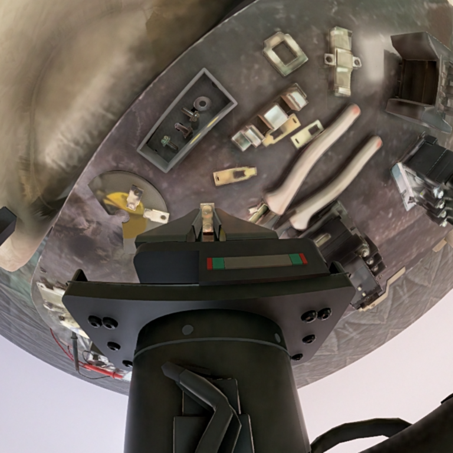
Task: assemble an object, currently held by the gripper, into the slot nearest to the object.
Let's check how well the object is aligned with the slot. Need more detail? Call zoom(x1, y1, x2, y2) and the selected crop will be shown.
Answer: zoom(160, 170, 260, 270)
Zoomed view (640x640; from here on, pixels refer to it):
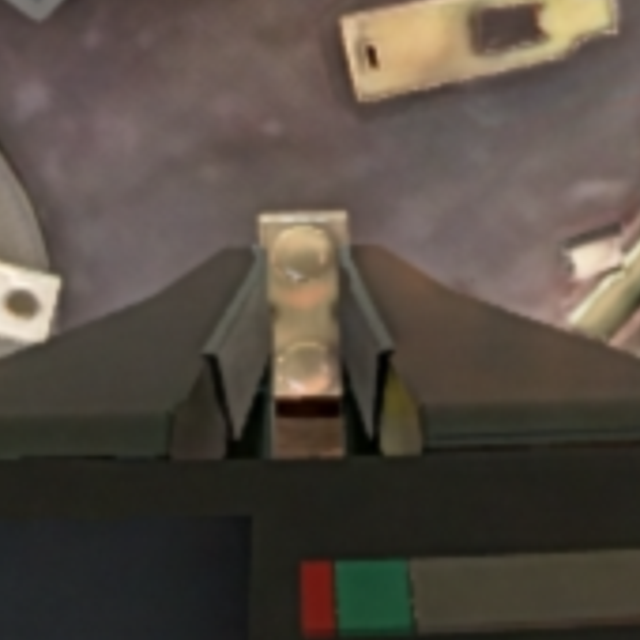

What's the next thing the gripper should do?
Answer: Shift the object 5 mm further from the camera. Then slide it straight in.
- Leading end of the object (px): [308, 395]
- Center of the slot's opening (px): [308, 410]
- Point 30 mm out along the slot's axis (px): [310, 189]
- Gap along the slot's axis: 6 mm
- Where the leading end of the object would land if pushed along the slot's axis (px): [307, 435]
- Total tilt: 1.7 degrees
